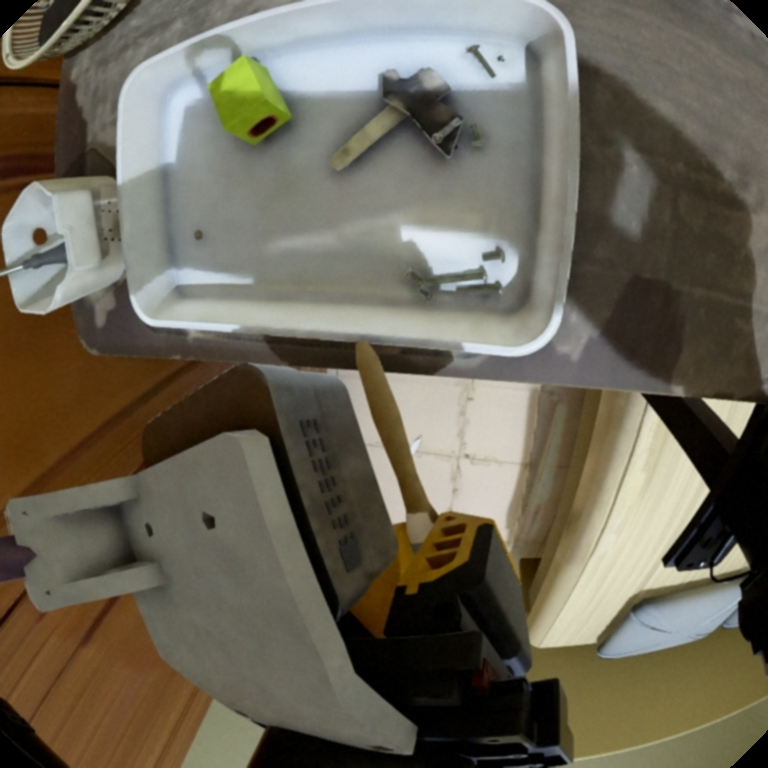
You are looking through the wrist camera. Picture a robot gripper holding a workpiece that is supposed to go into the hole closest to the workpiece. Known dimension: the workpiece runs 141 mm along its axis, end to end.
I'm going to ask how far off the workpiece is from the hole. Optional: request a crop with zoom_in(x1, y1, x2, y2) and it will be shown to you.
zoom_in(100, 90, 550, 540)
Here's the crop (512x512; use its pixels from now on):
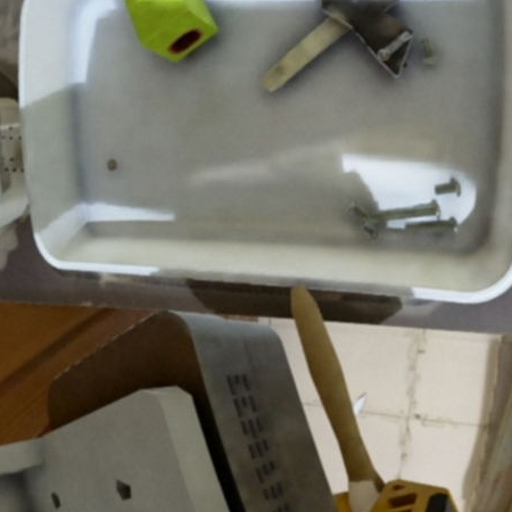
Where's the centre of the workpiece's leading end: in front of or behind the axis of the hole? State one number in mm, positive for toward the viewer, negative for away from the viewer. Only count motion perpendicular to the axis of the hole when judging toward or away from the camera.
-4
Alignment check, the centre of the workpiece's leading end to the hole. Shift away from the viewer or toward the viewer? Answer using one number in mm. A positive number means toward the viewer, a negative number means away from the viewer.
+4
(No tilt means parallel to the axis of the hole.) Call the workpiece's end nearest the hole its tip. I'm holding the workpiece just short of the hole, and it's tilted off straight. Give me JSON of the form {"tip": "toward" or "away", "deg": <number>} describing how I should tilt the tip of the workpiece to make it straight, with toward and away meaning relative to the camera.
{"tip": "toward", "deg": 15}
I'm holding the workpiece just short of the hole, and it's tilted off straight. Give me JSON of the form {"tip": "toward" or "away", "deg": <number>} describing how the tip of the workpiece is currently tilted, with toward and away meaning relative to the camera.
{"tip": "away", "deg": 15}
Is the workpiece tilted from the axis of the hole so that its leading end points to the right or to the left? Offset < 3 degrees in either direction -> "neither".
Right
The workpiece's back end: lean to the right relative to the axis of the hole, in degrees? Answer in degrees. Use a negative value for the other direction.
-6
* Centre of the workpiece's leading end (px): (297, 287)
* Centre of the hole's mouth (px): (185, 41)
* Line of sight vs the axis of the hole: 51 degrees
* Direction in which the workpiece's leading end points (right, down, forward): [-0.32, -0.93, 0.15]
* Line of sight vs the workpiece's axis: 74 degrees
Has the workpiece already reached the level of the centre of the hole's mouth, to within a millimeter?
No
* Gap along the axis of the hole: 125 mm
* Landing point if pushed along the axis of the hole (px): (185, 46)
